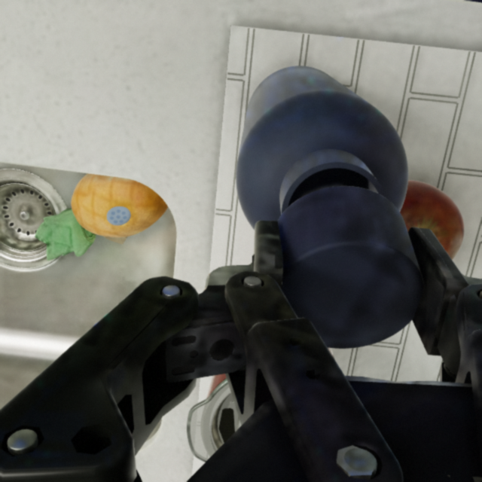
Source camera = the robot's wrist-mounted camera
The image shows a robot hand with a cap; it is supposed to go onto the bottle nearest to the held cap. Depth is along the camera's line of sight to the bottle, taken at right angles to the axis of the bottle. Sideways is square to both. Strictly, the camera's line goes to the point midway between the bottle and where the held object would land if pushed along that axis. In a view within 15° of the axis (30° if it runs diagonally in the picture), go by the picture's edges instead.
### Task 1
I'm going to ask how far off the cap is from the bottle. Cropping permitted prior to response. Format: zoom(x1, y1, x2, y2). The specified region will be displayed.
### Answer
zoom(220, 130, 450, 360)
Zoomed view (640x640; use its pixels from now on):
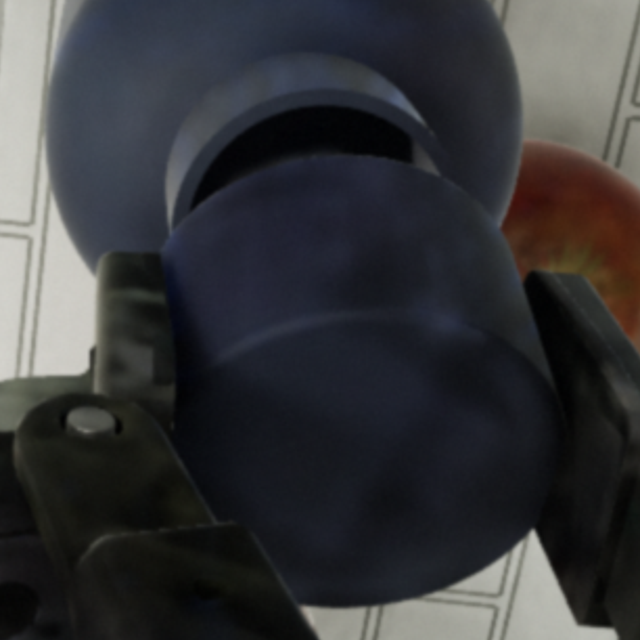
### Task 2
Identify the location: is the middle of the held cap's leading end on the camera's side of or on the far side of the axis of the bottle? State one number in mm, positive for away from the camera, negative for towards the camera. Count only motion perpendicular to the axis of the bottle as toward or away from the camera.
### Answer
3.0
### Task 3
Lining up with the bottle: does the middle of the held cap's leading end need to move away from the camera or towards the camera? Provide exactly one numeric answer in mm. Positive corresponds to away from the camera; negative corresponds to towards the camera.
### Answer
-3.0
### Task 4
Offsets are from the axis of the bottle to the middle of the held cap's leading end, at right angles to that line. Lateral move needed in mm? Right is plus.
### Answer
1.9 mm
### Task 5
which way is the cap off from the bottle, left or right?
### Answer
left
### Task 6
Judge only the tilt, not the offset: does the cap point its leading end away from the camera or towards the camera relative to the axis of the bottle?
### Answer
Towards
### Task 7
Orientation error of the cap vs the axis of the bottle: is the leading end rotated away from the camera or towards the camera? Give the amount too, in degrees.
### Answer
Towards, 16°
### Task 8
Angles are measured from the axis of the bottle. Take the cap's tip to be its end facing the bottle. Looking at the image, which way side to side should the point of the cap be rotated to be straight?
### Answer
Left
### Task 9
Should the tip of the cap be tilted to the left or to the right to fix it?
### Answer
The tip should be tilted to the left.
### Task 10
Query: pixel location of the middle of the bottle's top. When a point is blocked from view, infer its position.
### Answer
(318, 233)
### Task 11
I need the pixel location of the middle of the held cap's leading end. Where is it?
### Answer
(327, 305)
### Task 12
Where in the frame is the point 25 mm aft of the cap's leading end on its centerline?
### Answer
(351, 459)
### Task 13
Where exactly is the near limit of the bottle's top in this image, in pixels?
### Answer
(267, 98)
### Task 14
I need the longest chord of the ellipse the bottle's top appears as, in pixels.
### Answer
299 px
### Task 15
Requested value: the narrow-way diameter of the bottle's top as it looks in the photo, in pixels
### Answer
277 px
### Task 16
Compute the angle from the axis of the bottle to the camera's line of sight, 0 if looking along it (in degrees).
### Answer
20°
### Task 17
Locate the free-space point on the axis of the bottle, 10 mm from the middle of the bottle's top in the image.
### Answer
(328, 260)
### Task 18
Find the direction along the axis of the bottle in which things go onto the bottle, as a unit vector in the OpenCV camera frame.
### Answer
[0.03, -0.36, 0.93]
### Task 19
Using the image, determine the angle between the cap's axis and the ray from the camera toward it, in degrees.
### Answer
39°
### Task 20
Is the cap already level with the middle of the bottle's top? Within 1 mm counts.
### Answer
No
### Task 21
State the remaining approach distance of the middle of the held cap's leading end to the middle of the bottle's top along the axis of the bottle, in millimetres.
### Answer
15.4 mm
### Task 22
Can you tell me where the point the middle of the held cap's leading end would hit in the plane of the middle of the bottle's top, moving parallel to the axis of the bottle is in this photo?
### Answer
(311, 261)
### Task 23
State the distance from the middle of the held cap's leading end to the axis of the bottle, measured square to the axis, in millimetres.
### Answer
3.6 mm
